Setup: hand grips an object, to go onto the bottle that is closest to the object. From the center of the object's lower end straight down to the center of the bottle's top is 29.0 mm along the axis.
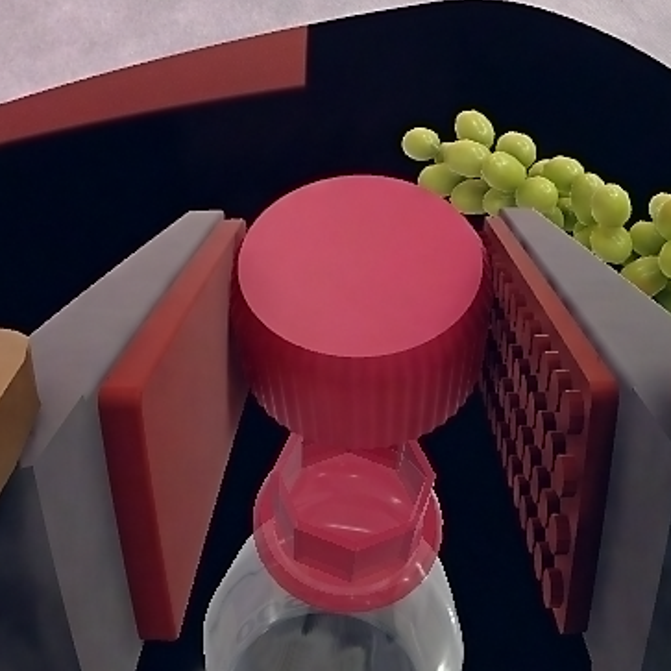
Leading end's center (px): (362, 343)
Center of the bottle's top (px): (353, 475)
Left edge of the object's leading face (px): (243, 335)
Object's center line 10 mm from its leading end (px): (360, 292)
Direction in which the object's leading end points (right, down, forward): [-0.03, 0.54, 0.84]
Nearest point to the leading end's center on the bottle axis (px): (368, 361)
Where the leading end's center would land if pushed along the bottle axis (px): (349, 459)
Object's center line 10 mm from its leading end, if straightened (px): (368, 291)
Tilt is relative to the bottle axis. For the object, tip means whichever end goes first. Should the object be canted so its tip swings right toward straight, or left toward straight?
Left
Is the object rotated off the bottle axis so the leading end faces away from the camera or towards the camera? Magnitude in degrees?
1.4° away
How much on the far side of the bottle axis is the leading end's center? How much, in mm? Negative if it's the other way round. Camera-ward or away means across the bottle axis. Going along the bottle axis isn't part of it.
2.6
